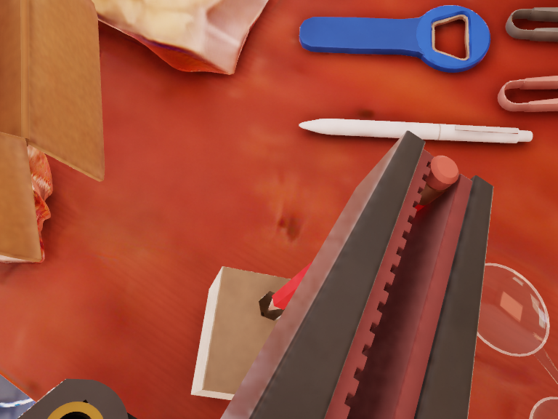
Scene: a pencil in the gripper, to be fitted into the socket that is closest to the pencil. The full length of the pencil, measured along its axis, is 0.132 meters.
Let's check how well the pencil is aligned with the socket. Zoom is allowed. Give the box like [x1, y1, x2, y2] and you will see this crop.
[190, 260, 290, 360]
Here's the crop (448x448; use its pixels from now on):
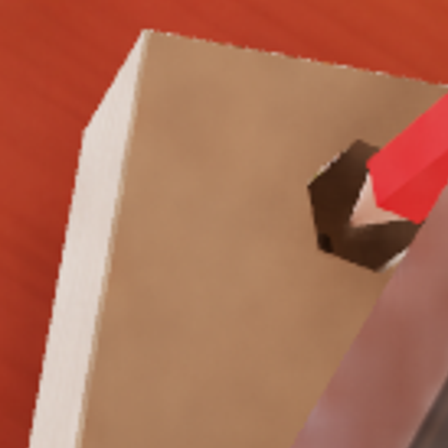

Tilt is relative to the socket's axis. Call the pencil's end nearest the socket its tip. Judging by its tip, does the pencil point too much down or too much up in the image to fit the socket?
down

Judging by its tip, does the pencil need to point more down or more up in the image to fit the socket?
up

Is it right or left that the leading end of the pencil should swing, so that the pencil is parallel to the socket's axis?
Right

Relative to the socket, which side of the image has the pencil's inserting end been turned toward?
Left

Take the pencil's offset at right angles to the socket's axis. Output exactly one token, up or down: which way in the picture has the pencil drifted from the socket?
down

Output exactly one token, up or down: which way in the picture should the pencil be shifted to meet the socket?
up
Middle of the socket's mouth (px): (369, 206)
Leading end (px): (352, 223)
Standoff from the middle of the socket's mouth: 4.6 mm
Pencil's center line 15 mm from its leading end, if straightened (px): (391, 191)
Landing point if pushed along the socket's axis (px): (341, 232)
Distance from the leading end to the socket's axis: 3.9 mm
